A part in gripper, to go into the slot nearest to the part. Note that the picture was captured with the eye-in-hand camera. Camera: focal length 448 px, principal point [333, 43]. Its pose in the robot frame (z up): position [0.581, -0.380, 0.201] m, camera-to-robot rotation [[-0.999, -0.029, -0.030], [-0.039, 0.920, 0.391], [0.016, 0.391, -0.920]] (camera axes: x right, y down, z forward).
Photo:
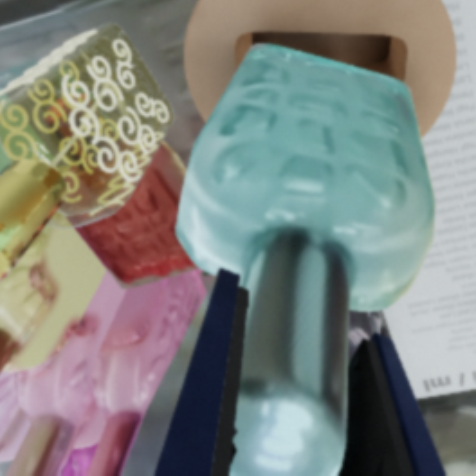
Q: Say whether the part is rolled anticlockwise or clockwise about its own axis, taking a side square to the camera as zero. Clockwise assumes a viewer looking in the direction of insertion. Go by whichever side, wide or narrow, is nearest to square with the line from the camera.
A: Clockwise
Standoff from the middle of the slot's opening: 5.6 mm
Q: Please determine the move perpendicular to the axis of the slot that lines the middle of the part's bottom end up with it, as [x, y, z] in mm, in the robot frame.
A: [1.4, -5.5, 0.0]
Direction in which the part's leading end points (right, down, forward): [0.05, -0.37, 0.93]
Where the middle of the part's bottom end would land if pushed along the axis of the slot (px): [324, 84]
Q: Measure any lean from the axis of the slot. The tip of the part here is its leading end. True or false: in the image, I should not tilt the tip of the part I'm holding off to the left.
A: False
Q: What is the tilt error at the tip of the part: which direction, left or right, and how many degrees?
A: Right, 4°
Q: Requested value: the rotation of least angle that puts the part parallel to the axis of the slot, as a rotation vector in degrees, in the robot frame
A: [-1, -4, 0]
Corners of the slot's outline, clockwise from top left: [233, 30], [409, 35], [401, 109], [237, 105]
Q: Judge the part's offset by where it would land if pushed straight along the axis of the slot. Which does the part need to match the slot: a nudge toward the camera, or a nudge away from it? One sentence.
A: It needs a nudge toward the camera.
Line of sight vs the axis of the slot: 27°
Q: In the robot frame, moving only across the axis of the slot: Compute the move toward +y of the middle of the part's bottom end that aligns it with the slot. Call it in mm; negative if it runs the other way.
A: -5.5
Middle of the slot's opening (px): [320, 71]
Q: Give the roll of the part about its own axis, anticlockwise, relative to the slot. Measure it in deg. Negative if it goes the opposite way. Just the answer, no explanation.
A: -14
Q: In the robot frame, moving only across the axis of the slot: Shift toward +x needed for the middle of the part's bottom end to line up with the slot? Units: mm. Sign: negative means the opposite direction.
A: 1.4
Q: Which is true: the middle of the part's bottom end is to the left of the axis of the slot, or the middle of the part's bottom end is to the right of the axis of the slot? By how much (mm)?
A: 1.3 mm right
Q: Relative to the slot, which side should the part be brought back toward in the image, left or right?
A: Left
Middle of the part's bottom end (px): [324, 91]
